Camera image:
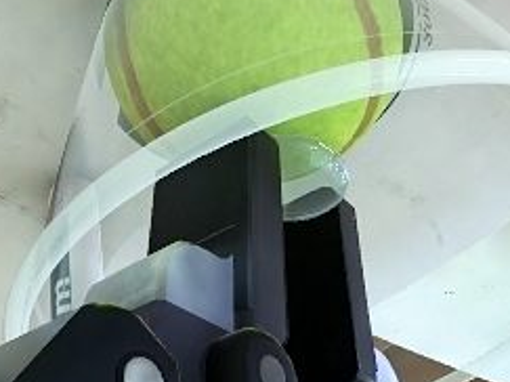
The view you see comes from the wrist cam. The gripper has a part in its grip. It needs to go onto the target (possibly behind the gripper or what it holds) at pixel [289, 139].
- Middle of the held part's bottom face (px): x=289, y=165
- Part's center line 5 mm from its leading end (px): x=288, y=189
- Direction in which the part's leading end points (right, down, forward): [0.03, -0.76, 0.65]
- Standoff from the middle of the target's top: 6.2 mm
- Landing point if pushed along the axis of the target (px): x=280, y=141

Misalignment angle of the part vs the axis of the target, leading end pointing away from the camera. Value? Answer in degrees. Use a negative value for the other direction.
-1

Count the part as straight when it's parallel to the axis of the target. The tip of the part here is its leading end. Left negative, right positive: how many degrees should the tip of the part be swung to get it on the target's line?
-17°

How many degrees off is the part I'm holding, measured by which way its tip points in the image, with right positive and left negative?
17°

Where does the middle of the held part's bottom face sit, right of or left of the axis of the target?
Left
